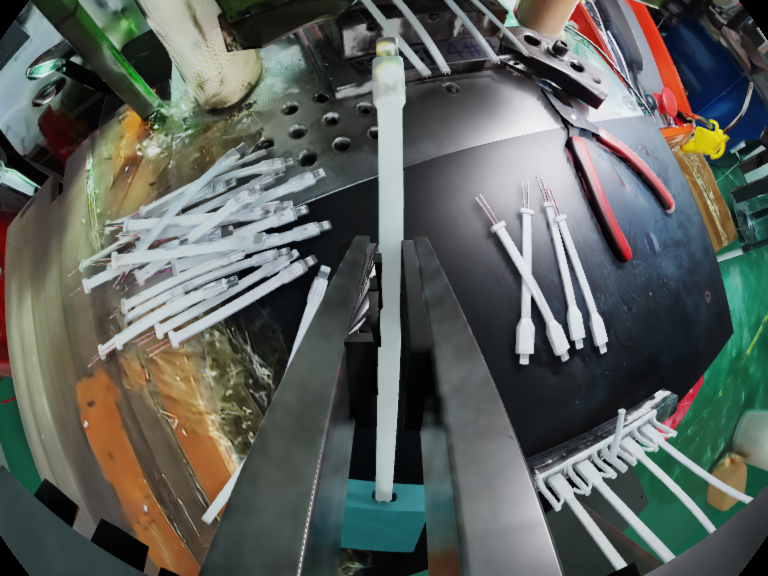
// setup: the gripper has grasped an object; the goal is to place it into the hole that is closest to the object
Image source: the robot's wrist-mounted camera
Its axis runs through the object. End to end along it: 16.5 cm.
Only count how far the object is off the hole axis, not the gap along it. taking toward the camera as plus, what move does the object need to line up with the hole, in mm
-3.9 mm
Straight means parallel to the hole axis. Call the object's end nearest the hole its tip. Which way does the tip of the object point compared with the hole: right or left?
Right
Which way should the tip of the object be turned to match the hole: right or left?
Left
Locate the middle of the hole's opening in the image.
[384, 495]
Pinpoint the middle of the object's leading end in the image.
[383, 501]
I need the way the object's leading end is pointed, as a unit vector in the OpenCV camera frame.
[0.00, 0.97, 0.23]
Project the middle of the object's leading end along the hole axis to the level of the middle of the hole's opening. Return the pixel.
[383, 502]
